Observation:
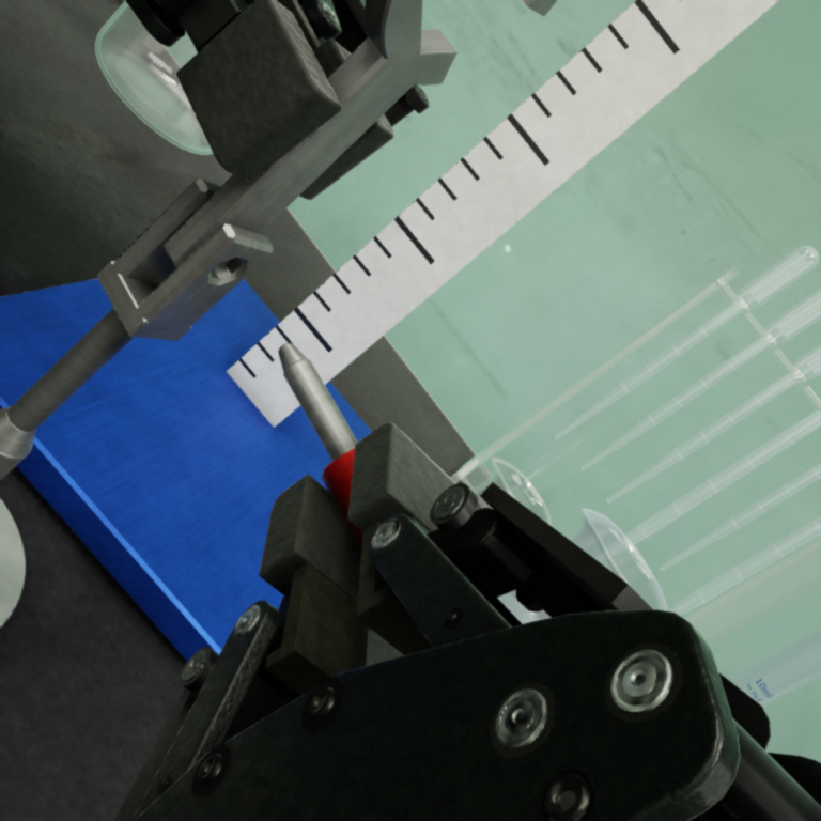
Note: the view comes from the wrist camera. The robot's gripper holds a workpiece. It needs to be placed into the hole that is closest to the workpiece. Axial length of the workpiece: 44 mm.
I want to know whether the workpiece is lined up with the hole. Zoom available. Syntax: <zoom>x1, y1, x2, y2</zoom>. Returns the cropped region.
<zoom>160, 250, 440, 530</zoom>
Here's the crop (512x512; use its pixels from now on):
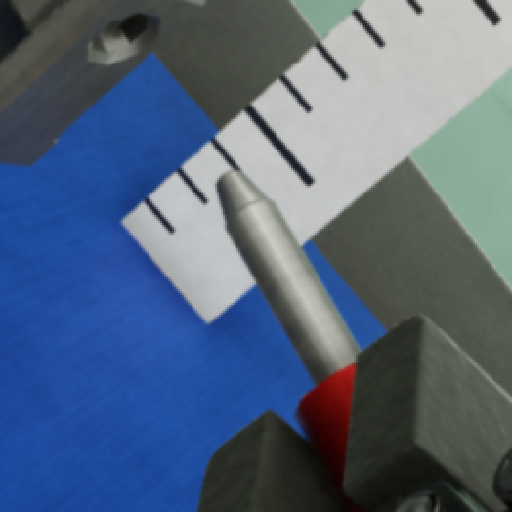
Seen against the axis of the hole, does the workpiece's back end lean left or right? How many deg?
Left, 1 deg
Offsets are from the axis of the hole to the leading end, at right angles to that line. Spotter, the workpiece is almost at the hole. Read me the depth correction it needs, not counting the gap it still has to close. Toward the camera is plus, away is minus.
+3.0 mm
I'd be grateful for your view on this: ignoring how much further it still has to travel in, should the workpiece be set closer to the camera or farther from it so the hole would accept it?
closer
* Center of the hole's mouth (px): (123, 38)
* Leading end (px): (227, 176)
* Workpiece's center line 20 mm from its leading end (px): (336, 364)
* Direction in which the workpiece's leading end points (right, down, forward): [-0.50, -0.83, 0.22]
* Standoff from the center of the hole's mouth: 15.2 mm
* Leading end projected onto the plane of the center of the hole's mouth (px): (148, 42)
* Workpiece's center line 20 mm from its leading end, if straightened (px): (337, 362)
